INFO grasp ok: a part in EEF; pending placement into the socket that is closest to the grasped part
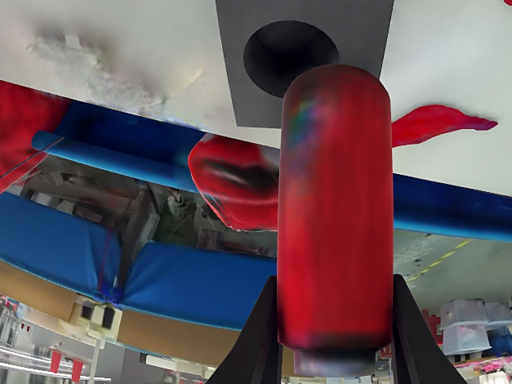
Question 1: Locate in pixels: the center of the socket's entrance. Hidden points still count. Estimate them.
(291, 63)
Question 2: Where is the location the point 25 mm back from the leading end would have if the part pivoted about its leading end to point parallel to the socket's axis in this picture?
(336, 142)
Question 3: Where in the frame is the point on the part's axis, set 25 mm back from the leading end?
(336, 147)
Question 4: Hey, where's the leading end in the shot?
(336, 100)
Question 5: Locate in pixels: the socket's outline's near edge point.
(293, 20)
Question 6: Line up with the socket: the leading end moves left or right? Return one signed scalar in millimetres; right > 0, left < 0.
-23
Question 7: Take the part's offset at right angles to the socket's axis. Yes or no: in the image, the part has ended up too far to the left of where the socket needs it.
No
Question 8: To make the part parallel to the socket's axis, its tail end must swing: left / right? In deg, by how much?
1° left
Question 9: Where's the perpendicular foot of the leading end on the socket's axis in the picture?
(285, 95)
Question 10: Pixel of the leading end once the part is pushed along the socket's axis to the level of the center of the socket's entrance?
(337, 68)
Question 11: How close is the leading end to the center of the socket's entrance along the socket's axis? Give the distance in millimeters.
24 mm
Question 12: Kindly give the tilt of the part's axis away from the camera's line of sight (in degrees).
49
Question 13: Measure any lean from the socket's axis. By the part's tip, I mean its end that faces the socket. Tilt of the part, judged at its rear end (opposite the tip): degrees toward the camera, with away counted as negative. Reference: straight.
-7°
